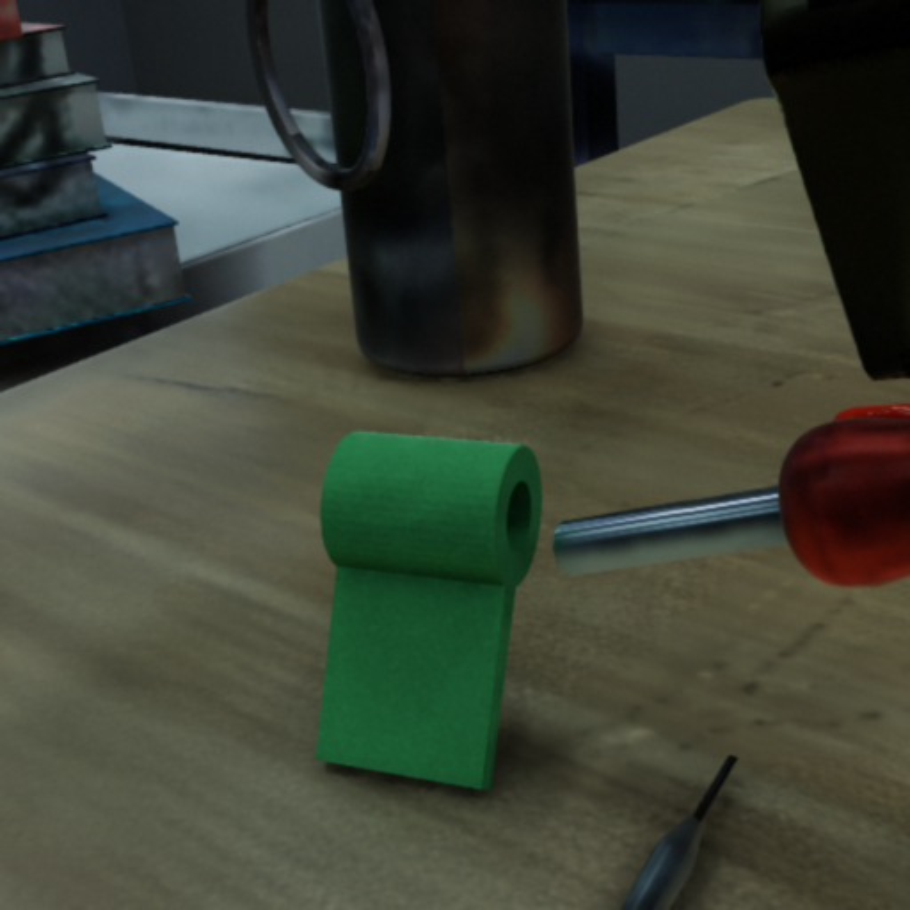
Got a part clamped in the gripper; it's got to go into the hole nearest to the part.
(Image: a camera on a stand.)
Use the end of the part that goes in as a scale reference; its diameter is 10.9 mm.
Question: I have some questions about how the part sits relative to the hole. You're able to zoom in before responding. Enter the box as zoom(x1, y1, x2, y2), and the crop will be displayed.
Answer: zoom(410, 370, 770, 730)
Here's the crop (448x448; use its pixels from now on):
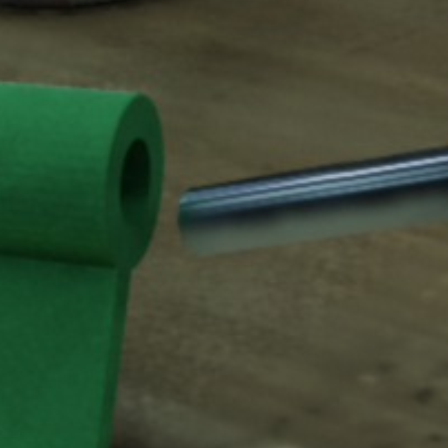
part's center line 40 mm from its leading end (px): [429, 186]
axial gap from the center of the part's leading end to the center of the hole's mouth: 0.0104 m
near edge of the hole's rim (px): [120, 181]
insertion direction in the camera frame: [-0.93, -0.08, 0.37]
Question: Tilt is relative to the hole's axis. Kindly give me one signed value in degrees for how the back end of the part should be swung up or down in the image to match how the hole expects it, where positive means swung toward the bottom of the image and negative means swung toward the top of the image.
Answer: +12.7°
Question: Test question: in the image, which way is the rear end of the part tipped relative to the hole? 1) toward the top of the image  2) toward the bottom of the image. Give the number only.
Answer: 1
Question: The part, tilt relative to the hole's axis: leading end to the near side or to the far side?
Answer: far side
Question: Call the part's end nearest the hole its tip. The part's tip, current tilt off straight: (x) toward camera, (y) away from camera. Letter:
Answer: y
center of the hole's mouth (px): [135, 182]
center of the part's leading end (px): [195, 221]
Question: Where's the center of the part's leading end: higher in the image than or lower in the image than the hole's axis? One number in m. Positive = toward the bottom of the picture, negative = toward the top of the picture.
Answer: 0.0052
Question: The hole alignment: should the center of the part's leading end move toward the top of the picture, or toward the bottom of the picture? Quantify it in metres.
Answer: up, 0.0052 m
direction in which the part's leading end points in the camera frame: [-0.79, 0.17, 0.58]
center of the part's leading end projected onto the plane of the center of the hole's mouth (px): [132, 215]
